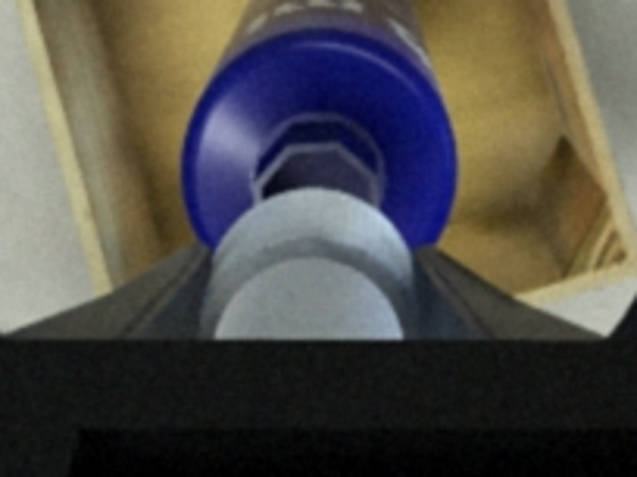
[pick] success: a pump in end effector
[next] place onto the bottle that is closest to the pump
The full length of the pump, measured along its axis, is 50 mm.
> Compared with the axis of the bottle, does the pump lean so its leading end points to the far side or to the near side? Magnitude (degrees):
0.7° to the far side
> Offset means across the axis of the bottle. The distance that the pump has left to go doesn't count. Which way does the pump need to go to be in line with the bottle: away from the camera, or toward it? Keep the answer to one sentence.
It needs to go away from the camera.
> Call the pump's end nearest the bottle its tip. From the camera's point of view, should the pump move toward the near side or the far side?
Toward the far side.
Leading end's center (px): [311, 297]
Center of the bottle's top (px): [316, 207]
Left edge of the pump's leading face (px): [204, 291]
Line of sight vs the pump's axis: 21.4°
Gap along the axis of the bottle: 40.8 mm
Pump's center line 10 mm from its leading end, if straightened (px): [309, 332]
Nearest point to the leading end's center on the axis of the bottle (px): [309, 314]
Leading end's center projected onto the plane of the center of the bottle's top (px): [318, 194]
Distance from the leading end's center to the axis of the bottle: 2.1 mm
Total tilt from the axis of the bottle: 0.8°
